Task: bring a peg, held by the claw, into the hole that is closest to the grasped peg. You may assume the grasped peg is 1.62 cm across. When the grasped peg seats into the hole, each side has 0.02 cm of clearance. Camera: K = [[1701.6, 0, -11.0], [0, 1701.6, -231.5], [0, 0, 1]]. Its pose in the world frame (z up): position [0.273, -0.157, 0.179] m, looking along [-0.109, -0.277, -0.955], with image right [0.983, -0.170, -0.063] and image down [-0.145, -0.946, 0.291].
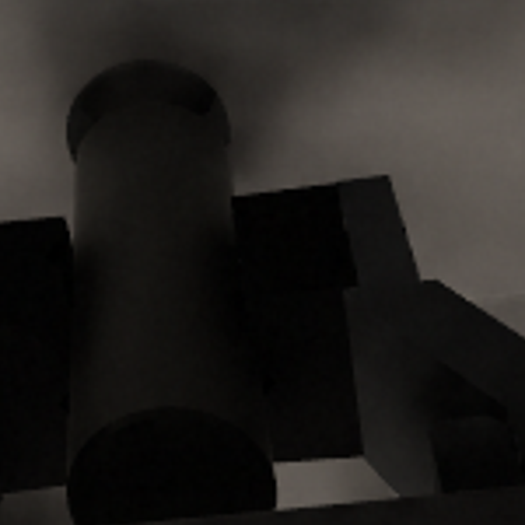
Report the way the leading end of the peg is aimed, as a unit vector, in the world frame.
[0.00, 0.01, -1.00]

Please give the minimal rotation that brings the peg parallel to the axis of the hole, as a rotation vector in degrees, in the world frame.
[0, 0, 0]

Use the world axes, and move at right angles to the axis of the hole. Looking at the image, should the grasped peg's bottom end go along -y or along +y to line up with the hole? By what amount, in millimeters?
+y, 3.6 mm

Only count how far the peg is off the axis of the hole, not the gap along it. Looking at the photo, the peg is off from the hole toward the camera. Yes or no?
No

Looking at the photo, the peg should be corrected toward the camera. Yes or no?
Yes

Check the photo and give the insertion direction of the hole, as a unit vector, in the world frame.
[0.00, 0.00, -1.00]

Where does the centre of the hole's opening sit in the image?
[148, 133]

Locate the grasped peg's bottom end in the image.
[152, 168]

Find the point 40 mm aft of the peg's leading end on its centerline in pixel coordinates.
[167, 423]

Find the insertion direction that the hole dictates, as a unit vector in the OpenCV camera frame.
[0.06, -0.29, 0.95]

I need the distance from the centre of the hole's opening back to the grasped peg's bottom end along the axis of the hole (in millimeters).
0.9 mm

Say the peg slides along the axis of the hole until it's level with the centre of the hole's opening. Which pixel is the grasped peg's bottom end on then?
[152, 164]
